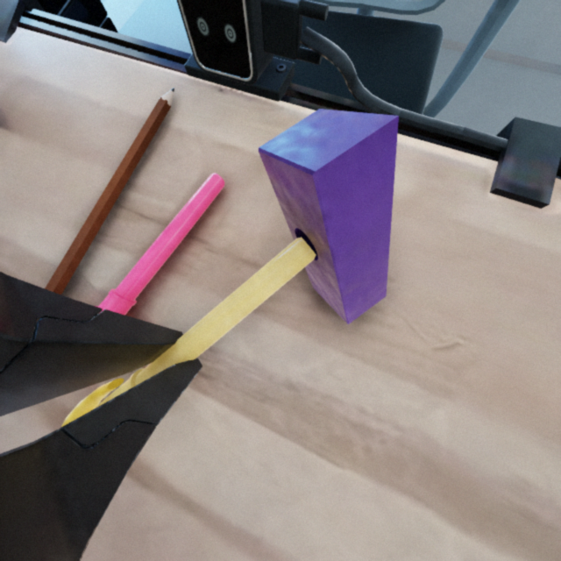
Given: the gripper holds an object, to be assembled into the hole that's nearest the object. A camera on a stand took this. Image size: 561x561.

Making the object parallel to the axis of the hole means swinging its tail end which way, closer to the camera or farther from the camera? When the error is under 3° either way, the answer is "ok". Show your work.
If it were straight, the object would be seen about 74° from end-on
It's seen about 88° from end-on
Its tail end leans 88 - 74 = 14° farther from the camera, so its leading end points closer to the camera
So: Closer
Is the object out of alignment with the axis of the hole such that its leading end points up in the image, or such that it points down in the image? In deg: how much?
Up, 5°
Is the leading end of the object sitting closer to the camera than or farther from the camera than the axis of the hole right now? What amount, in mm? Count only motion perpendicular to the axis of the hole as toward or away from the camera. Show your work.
Leading end at (308, 246), hole at (306, 244)
Gap along the axis ≈ 1.4 mm
Pushed straight in, it lands at (312, 243)
Its miss has a component of 5.3 px closer to the camera
Scale that way ≈ 0.82 px/mm
Offset = 5.3 / 0.82 = 6.5 mm
So: Closer, 6.5 mm
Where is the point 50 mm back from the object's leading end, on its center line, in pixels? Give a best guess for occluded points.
(203, 334)
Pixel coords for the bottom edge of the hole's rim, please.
(316, 260)
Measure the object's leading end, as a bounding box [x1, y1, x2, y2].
[300, 235, 317, 256]
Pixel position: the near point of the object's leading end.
(309, 246)
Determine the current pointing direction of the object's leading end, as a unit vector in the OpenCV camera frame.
[0.76, -0.63, -0.17]
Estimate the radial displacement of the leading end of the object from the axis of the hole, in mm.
6.6 mm
